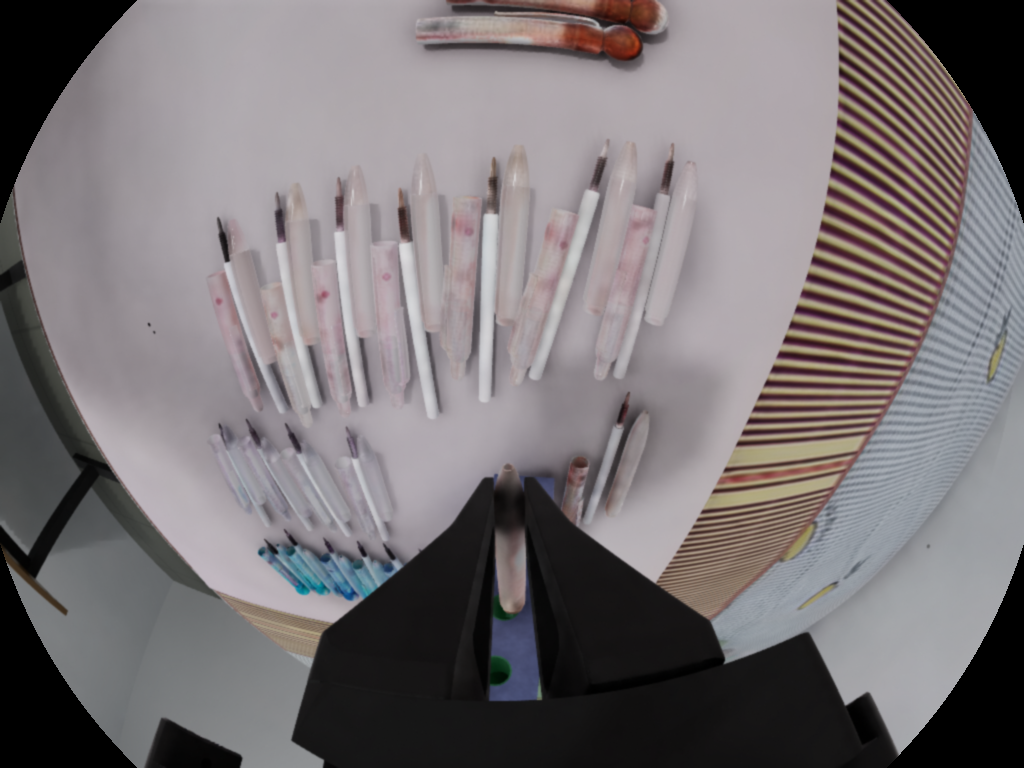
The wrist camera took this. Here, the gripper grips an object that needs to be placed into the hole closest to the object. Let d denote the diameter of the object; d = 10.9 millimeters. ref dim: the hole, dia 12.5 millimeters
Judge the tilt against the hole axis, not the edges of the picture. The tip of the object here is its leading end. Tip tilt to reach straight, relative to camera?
4° away from the camera.

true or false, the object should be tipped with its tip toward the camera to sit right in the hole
false

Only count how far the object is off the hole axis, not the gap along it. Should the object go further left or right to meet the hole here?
left

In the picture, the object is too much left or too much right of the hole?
Too much right
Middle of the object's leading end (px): (512, 605)
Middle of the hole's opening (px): (504, 606)
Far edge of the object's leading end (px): (511, 596)
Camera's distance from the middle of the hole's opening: 17.5 cm
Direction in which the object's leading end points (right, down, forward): [0.02, 0.87, 0.49]
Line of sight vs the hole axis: 22 deg
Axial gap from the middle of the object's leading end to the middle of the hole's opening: 1 mm
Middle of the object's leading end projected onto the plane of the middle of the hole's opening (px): (512, 606)
